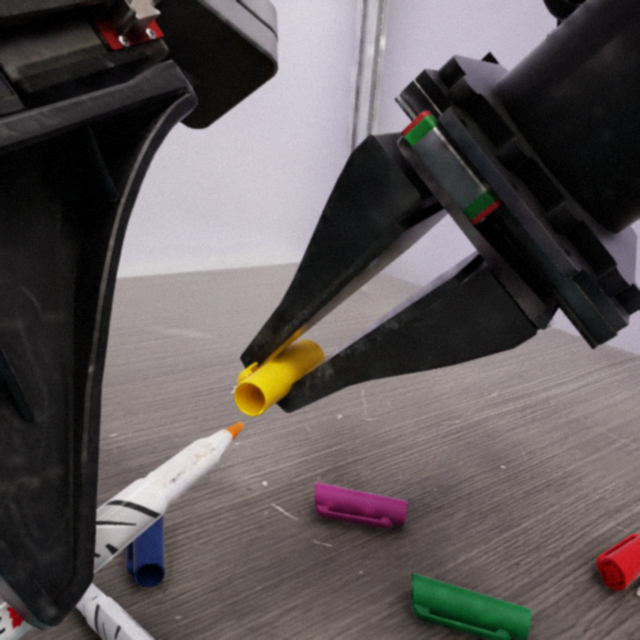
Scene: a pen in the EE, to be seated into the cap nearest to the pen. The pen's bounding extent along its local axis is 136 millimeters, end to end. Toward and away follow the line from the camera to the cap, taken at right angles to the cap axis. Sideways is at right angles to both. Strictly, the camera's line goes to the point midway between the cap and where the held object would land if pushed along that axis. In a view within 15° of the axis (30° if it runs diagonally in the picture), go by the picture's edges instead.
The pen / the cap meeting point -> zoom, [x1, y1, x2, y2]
[150, 340, 310, 500]
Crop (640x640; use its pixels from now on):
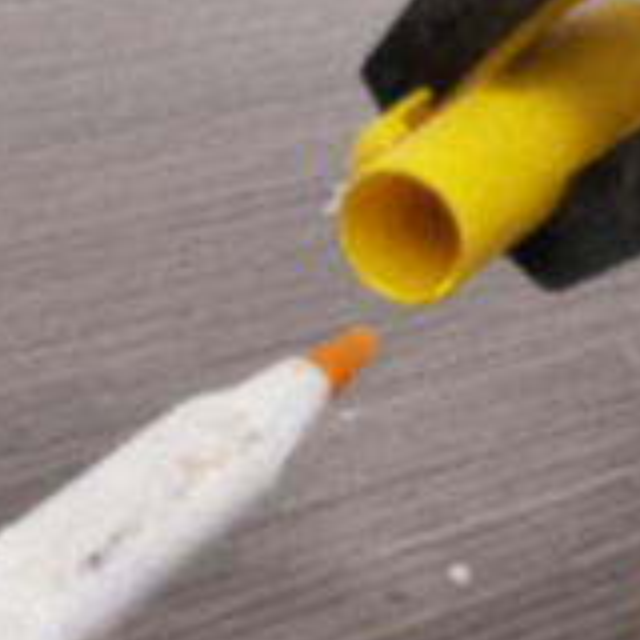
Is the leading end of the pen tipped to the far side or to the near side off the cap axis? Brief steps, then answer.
If it were straight, the pen would be seen about 38° from end-on
It's seen about 46° from end-on
Its tail end leans 46 - 38 = 8° to the far side, so its leading end points to the near side
Answer: Near side
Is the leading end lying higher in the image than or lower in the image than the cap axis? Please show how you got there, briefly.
Leading end at (368, 336), cap at (400, 236)
Gap along the axis ≈ 8.5 mm
Pushed straight in, it lands at (427, 289)
Its miss has a component of 58.0 px toward the bottom of the picture
Scale that way ≈ 14.1 px/mm
Offset = 58.0 / 14.1 = 4.1 mm
Answer: Lower
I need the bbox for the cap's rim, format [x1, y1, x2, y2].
[343, 176, 457, 296]
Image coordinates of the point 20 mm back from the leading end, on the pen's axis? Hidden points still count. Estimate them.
(182, 484)
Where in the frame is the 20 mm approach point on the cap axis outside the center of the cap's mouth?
(250, 349)
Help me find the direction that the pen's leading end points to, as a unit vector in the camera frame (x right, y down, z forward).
[0.48, -0.33, 0.81]
